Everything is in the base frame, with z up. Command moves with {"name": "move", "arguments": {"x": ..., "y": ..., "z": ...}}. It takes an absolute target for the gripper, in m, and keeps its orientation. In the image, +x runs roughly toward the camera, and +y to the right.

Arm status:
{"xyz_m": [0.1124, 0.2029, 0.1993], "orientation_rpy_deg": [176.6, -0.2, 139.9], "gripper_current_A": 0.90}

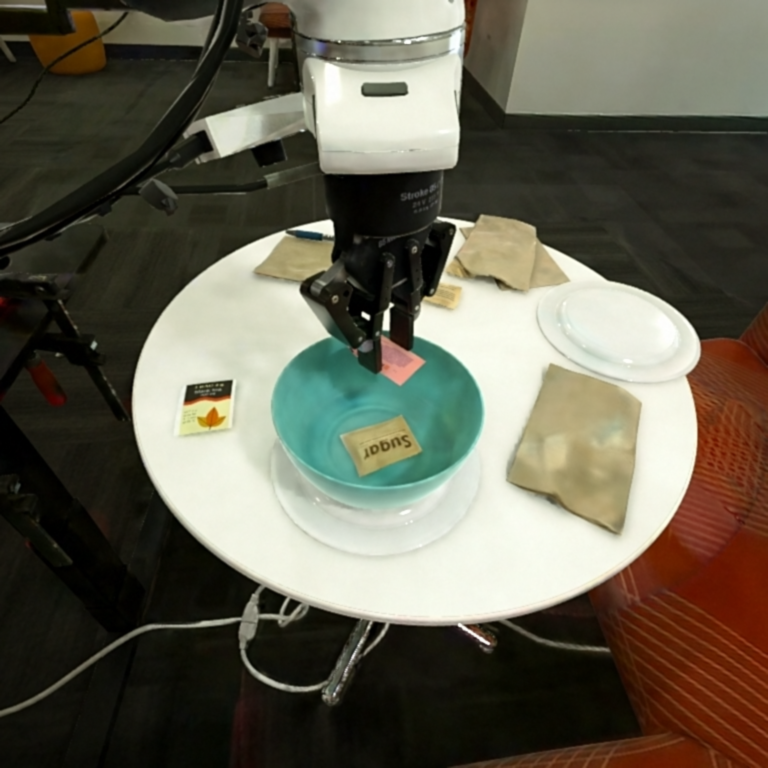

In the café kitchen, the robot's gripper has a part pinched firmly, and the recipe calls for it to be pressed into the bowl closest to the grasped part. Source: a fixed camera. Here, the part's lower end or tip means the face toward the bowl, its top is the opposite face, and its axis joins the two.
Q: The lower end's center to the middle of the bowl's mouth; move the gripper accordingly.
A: {"name": "move", "arguments": {"x": 0.1459, "y": 0.1984, "z": 0.1894}}

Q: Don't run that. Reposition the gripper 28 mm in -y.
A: {"name": "move", "arguments": {"x": 0.1124, "y": 0.1749, "z": 0.1993}}
